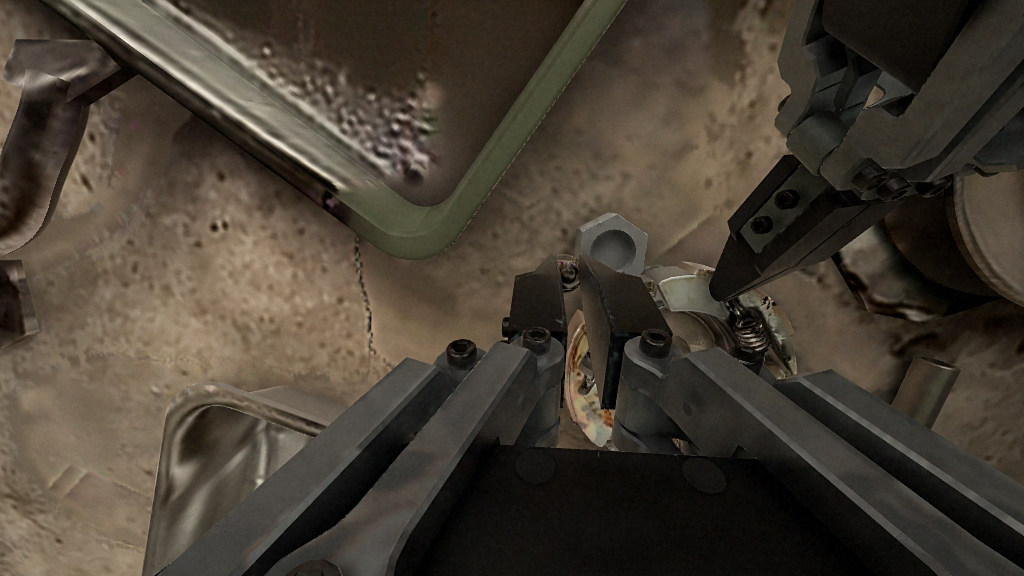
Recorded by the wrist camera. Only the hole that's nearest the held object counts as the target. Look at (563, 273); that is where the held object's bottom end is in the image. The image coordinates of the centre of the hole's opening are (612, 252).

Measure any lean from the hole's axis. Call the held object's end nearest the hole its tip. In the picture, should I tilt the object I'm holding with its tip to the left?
No
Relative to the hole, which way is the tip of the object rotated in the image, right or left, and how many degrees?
Left, 4 degrees
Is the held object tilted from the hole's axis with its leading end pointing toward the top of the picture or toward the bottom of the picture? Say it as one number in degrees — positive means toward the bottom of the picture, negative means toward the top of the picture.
7
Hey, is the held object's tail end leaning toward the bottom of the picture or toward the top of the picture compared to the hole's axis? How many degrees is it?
up, 7°
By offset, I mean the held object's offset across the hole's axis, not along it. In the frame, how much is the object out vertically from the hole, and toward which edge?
5.6 mm, toward the bottom edge
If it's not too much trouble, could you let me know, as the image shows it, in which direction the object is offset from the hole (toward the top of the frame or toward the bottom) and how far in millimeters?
Toward the bottom of the frame, 5.6 mm
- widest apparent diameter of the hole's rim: 47 px
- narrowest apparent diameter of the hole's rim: 44 px
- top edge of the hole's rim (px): (614, 229)
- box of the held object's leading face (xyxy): [544, 254, 583, 293]
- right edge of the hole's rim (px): (635, 252)
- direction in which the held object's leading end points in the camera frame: [-0.02, -0.12, 0.99]
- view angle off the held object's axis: 10°
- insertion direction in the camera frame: [0.06, -0.23, 0.97]
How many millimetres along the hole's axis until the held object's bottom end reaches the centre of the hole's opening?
Hard to tell when looking along the axis: about 8 to 25 mm. A look from the side would help.
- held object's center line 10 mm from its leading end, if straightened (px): (565, 279)
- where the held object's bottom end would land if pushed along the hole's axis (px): (560, 265)
